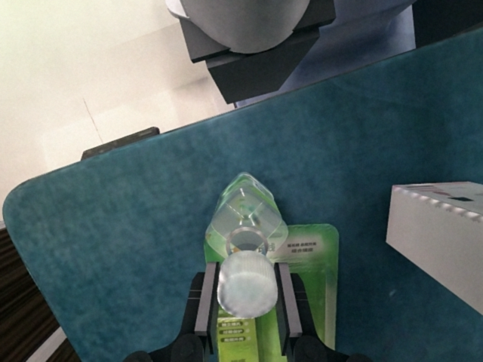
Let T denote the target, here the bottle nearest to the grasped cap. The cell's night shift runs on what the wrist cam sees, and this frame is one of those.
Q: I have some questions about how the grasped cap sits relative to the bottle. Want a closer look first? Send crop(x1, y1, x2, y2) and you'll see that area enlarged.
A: crop(170, 170, 320, 320)
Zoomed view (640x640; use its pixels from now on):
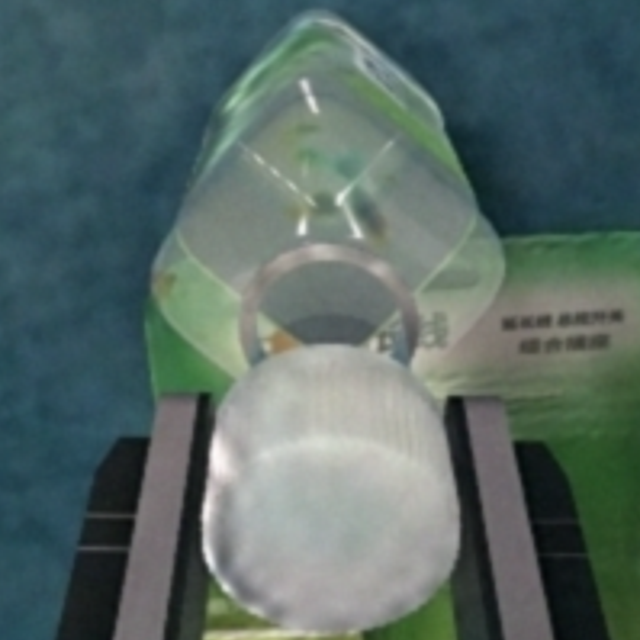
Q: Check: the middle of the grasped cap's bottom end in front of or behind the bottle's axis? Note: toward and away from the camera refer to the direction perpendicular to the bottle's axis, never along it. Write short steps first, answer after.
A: Leading end at (329, 438), bottle at (328, 329)
Gap along the axis ≈ 36.5 mm
Pushed straight on, it lands at (326, 312)
Its miss has a component of 16.8 px toward the viewer
Scale that way ≈ 5.24 px/mm
Offset = 16.8 / 5.24 = 3.2 mm
Final answer: In front
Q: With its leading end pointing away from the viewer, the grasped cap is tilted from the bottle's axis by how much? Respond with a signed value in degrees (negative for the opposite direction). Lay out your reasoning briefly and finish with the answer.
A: Leading end at (329, 438)
10 mm back along its center line: (330, 495)
If it were straight, that would be at (330, 485)
The difference has a component of 10.5 px away from the viewer
At about 6.92 px/mm, that's 10.5 / 6.92 = 1.5 mm
Its rear end leans asin(1.5 / 10) = 9° that way, so its leading end points toward the viewer
Final answer: -9
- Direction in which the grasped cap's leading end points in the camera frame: [0.01, -0.35, 0.94]
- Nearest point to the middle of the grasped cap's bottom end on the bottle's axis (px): (332, 459)
